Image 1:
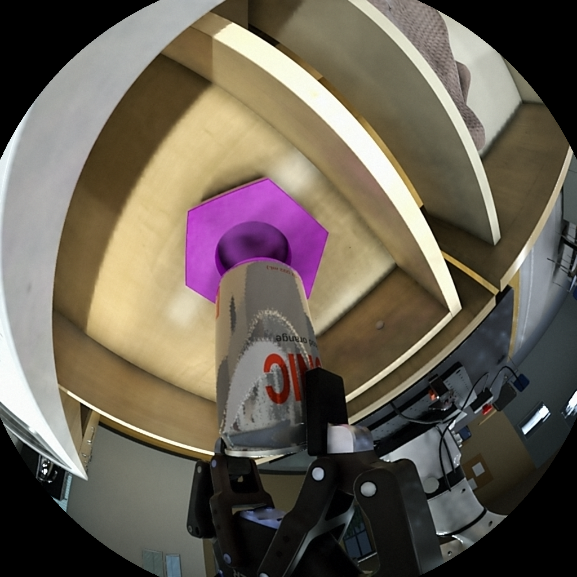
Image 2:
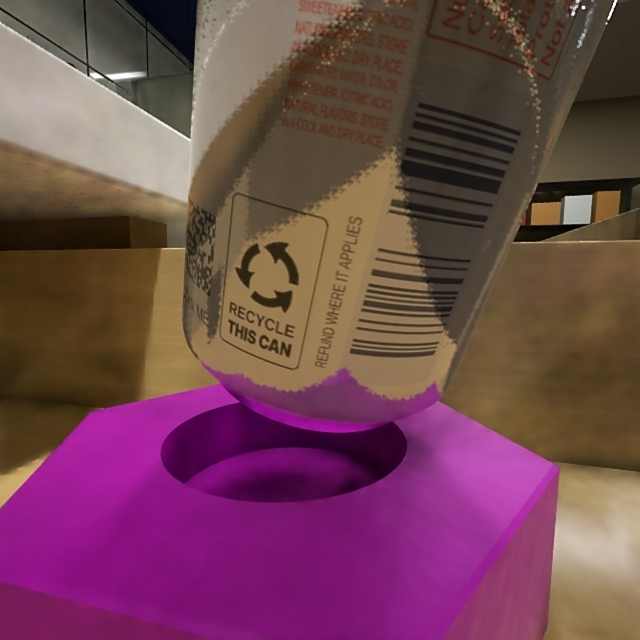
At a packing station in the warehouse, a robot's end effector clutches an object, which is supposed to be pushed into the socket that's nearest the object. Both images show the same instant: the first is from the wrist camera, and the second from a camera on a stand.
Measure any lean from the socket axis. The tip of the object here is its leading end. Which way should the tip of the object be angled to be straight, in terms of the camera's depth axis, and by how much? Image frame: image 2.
Toward the camera, 20.1°

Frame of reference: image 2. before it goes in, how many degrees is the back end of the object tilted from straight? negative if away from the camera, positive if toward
+20.1°

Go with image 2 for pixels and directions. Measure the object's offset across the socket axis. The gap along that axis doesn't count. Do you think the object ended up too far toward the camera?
Yes

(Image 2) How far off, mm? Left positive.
-6 mm

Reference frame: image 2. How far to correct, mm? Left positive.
6 mm

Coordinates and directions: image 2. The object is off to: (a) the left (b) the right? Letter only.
b

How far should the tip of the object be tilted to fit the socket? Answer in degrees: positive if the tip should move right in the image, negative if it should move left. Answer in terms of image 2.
+10.0°

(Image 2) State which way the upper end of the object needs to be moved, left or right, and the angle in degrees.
Left, 10.0 degrees

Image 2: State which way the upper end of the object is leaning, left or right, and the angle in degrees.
Right, 10.0 degrees
